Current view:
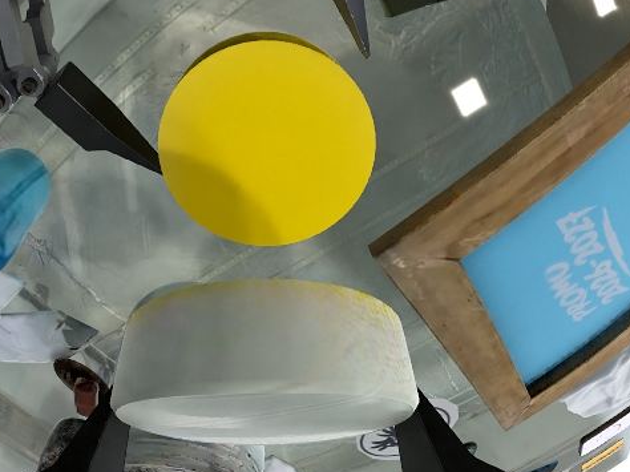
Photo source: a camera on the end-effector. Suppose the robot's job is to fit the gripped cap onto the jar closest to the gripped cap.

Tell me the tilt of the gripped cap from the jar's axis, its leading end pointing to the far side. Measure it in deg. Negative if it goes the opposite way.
-23
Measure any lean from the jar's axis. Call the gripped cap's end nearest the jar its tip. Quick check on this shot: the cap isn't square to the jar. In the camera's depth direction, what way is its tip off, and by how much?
Toward the camera, 23°
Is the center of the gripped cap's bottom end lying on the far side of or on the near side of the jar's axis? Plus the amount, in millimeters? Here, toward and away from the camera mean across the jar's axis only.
30.5 mm to the far side
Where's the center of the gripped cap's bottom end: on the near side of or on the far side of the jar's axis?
Far side
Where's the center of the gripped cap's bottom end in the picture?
(263, 348)
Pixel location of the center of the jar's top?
(267, 151)
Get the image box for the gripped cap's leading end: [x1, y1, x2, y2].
[125, 278, 402, 385]
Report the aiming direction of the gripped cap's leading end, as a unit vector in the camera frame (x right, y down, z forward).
[0.00, -0.83, 0.56]
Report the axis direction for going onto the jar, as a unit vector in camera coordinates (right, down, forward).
[0.00, -0.54, 0.84]
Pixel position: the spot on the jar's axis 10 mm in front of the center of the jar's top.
(268, 165)
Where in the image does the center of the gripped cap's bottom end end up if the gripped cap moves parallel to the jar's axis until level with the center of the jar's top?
(262, 257)
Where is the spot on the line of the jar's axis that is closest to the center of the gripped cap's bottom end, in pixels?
(272, 217)
